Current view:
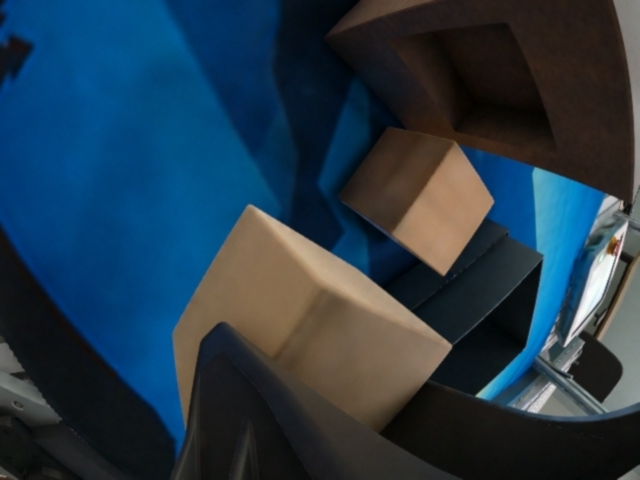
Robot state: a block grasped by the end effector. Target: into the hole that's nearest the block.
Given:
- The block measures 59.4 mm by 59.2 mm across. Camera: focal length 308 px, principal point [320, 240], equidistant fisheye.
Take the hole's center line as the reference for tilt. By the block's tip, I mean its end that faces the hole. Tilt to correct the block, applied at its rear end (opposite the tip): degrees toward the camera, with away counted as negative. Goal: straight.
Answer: -2.1°

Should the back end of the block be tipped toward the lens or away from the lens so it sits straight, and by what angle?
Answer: Away from the lens, 2.1°

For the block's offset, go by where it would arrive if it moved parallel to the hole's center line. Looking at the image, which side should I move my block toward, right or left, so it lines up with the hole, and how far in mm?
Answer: Left, 2.2 mm

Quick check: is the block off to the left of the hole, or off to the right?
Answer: It's off to the right.

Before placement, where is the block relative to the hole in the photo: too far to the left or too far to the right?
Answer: It's too far to the right.

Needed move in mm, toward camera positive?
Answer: -16.8 mm

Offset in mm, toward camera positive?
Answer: 16.8 mm

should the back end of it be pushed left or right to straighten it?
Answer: left

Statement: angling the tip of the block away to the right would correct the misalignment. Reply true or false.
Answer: true

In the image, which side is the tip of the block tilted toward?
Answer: Left
